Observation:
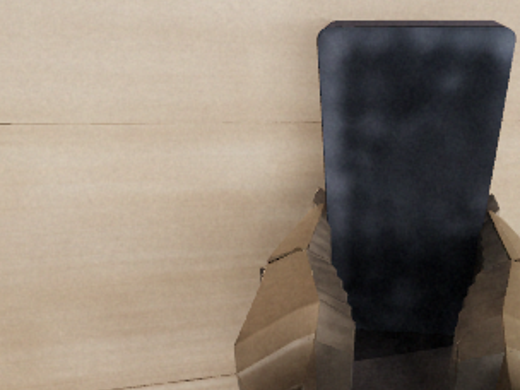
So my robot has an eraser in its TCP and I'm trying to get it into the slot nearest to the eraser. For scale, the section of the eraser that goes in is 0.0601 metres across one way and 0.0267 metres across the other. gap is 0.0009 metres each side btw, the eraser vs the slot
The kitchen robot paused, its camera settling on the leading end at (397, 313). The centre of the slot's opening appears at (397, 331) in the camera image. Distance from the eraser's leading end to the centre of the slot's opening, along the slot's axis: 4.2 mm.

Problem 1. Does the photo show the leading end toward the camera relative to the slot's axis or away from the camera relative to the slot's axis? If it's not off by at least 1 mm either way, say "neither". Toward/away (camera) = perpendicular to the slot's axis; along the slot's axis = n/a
Away
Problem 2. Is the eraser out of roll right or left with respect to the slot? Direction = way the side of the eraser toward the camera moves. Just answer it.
Left
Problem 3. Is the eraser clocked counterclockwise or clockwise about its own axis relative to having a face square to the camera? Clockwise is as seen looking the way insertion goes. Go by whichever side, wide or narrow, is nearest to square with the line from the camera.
Counterclockwise
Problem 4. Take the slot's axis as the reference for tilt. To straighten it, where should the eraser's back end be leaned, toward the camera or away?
It should be leaned away from the camera.
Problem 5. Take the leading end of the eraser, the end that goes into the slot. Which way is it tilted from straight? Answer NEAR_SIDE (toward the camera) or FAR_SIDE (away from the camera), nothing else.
FAR_SIDE
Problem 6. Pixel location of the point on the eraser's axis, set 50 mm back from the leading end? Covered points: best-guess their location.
(402, 220)
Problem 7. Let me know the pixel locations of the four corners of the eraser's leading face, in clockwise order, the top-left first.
(341, 292), (454, 298), (461, 337), (335, 329)
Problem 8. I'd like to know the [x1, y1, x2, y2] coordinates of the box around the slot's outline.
[325, 304, 473, 364]
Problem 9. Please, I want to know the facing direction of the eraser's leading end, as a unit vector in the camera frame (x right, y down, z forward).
[0.00, 0.90, 0.43]
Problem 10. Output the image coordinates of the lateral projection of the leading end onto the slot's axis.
(397, 324)
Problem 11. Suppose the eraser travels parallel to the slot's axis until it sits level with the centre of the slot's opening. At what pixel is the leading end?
(397, 320)
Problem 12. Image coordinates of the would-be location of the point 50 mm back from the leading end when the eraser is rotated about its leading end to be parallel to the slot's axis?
(404, 217)
